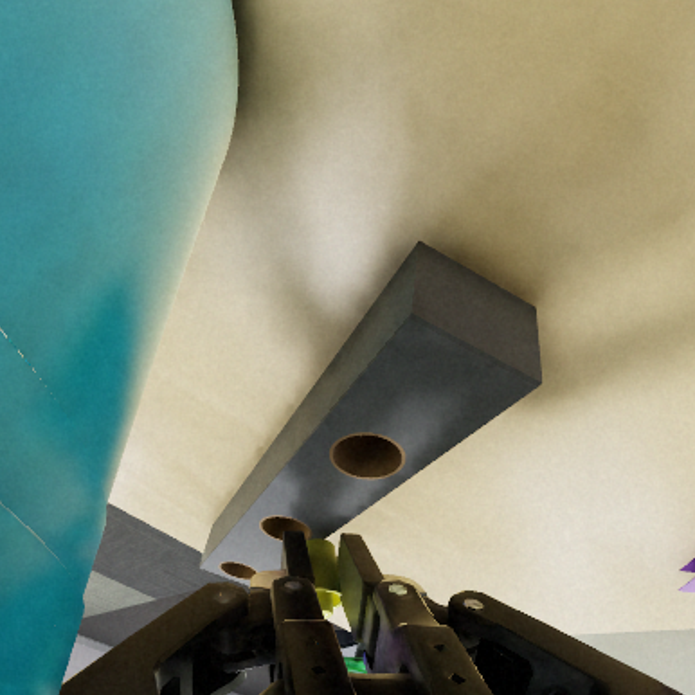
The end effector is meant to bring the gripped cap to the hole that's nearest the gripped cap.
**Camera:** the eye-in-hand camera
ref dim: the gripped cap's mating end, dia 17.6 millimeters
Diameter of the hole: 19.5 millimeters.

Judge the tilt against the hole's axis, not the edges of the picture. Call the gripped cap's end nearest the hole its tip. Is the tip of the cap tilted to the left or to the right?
The tip is tilted to the left.
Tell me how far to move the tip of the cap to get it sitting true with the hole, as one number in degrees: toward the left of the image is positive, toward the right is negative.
-12°
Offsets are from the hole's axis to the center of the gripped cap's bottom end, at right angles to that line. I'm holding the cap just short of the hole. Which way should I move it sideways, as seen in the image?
Left.
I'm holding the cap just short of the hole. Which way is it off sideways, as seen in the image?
Right.
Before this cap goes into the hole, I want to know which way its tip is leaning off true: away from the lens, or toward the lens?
Away from the lens
